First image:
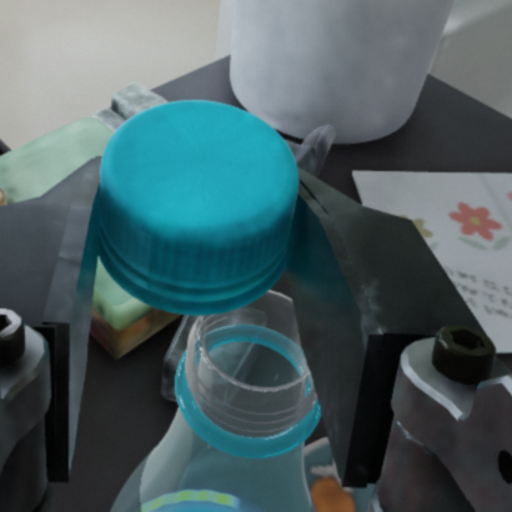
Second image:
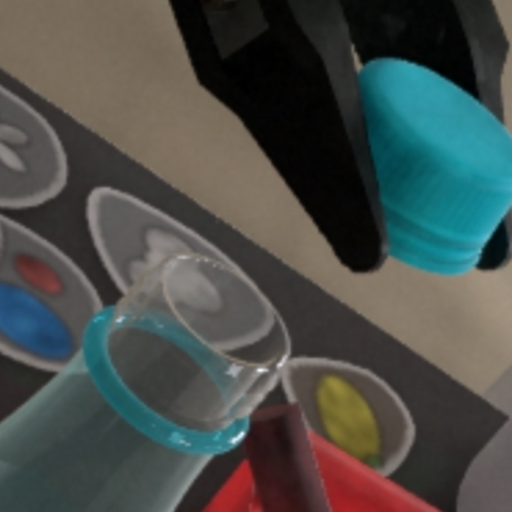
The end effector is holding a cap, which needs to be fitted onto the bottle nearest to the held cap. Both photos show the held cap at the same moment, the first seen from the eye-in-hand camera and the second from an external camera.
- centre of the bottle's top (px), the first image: (259, 338)
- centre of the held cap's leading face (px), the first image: (192, 233)
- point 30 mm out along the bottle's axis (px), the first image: (284, 223)
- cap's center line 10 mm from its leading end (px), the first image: (197, 192)
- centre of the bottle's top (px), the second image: (224, 311)
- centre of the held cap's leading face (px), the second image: (386, 204)
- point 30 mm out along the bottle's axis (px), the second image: (339, 175)
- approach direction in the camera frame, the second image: [-0.61, 0.64, 0.46]
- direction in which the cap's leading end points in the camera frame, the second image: [-0.56, 0.71, 0.42]
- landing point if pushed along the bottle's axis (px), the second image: (290, 316)
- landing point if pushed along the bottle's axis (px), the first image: (181, 329)
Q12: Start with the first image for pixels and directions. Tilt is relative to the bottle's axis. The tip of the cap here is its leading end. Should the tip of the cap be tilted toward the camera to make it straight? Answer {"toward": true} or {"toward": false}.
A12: {"toward": true}
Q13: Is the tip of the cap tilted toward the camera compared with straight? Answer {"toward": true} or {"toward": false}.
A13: {"toward": false}
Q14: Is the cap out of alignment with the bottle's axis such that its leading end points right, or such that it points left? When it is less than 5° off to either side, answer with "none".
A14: none
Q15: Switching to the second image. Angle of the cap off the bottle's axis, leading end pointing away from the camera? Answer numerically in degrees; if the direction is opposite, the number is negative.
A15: -3
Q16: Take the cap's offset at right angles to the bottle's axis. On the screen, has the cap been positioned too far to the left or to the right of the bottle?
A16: It has been positioned too far to the right.
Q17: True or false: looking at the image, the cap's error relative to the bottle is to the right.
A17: True
